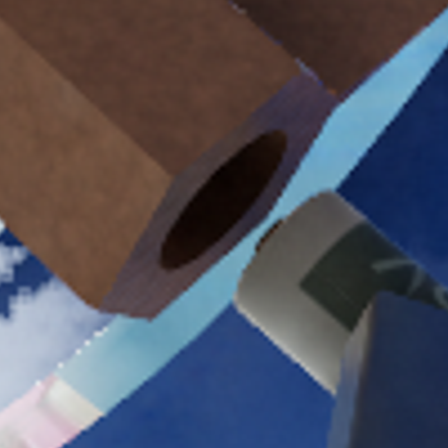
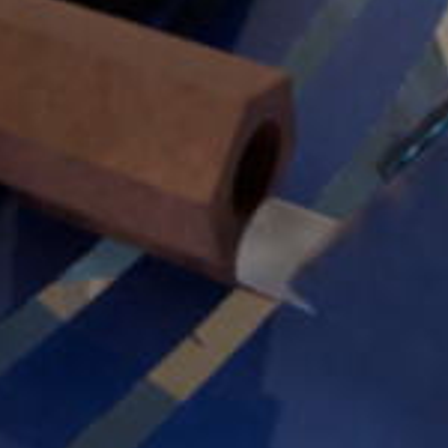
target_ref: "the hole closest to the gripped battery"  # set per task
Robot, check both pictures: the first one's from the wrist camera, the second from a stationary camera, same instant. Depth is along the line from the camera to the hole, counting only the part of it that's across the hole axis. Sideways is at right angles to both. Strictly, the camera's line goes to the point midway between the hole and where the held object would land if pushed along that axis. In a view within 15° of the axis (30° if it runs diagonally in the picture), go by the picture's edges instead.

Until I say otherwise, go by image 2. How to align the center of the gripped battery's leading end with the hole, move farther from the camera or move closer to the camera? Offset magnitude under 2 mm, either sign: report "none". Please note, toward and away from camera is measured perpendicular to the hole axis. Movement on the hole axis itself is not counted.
none
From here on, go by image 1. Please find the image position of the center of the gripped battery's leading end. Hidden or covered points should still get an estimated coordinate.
(269, 235)
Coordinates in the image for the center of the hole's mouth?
(224, 200)
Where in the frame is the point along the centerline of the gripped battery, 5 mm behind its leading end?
(323, 282)
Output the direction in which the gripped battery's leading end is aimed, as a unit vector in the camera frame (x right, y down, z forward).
[-0.75, -0.59, 0.31]
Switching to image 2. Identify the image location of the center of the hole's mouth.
(256, 169)
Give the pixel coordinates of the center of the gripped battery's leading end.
(247, 236)
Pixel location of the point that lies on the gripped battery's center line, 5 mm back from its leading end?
(287, 252)
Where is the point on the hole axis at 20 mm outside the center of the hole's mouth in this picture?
(420, 227)
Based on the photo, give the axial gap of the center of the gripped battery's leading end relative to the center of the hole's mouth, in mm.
1.9 mm
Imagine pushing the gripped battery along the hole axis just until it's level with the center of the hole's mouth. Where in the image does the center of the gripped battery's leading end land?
(232, 231)
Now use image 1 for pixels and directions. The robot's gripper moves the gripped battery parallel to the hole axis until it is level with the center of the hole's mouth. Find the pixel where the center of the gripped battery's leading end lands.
(249, 217)
